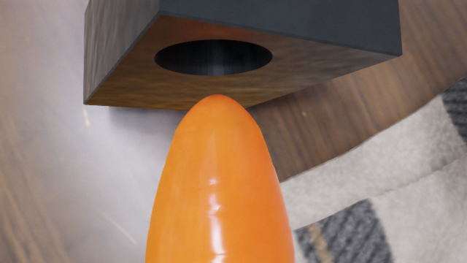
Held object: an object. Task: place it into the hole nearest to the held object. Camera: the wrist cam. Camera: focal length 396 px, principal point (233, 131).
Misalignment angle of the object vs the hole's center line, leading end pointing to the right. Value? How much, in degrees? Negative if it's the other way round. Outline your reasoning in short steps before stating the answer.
Leading end at (217, 95)
30 mm back along its center line: (219, 208)
If it were straight, that would be at (219, 208)
The difference has a component of 0.5 px to the left
At about 3.84 px/mm, that's 0.5 / 3.84 = 0.1 mm
Its back end leans asin(0.1 / 30) = 0° that way
=> 0
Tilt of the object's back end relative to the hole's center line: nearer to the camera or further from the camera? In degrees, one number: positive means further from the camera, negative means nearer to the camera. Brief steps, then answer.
If it were straight, the object would be seen about 78° from end-on
It's seen about 78° from end-on
Its back end leans 78 - 78 = 0°
=> 0
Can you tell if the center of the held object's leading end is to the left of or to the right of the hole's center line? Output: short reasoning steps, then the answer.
Leading end at (217, 95), hole at (213, 60)
Gap along the axis ≈ 8.4 mm
Pushed straight in, it lands at (216, 64)
Its miss has a component of 2.6 px to the right
Scale that way ≈ 3.75 px/mm
Offset = 2.6 / 3.75 = 0.7 mm
=> right
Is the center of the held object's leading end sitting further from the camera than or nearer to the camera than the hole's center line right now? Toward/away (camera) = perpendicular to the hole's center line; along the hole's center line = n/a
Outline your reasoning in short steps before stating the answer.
Leading end at (217, 95), hole at (213, 60)
Gap along the axis ≈ 8.4 mm
Pushed straight in, it lands at (216, 64)
Its miss has a component of 4.6 px further from the camera
Scale that way ≈ 1.09 px/mm
Offset = 4.6 / 1.09 = 4.2 mm
=> further
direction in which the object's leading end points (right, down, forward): [-0.02, -0.99, 0.13]
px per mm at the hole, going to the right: 3.8
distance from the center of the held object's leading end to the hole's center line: 4.3 mm
